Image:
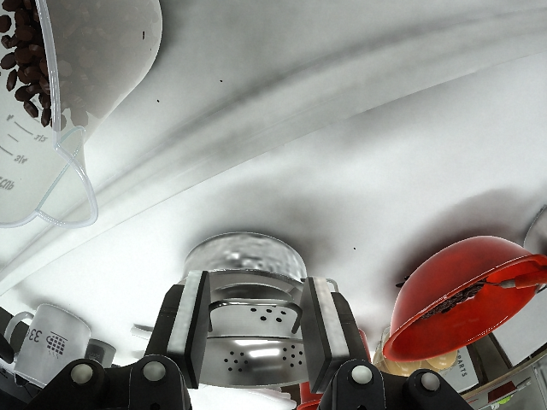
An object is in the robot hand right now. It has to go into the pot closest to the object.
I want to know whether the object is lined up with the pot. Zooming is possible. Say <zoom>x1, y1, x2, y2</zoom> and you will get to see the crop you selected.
<zoom>80, 110, 350, 380</zoom>
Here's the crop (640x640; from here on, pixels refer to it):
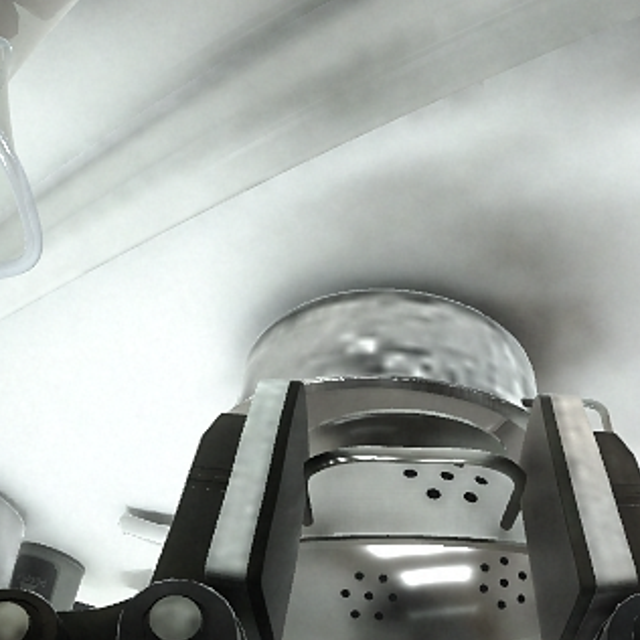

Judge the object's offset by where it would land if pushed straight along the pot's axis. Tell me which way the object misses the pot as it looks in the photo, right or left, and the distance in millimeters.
Right, 3.6 millimeters

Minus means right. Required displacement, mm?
3.6 mm

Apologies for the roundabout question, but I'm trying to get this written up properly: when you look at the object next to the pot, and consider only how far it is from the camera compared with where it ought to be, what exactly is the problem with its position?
It's too close to the camera

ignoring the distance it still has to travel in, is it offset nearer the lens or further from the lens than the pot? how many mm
nearer the lens, 16.5 mm

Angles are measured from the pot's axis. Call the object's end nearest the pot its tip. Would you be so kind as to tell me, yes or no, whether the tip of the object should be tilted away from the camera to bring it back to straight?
Yes

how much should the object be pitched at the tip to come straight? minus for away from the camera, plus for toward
-2°

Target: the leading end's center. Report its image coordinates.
(399, 467)

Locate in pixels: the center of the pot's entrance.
(385, 484)

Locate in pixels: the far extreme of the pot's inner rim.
(385, 546)

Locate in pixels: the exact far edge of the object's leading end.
(397, 512)

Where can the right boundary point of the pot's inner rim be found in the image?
(545, 486)

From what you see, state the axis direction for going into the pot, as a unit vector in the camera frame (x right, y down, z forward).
[-0.03, -0.63, 0.77]

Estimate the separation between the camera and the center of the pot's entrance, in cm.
18.9 cm

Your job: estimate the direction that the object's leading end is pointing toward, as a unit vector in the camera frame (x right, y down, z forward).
[-0.05, -0.65, 0.76]

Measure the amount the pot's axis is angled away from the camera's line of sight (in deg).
62

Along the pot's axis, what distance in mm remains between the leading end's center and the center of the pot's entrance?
3.7 mm

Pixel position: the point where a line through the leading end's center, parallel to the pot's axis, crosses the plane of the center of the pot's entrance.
(399, 455)
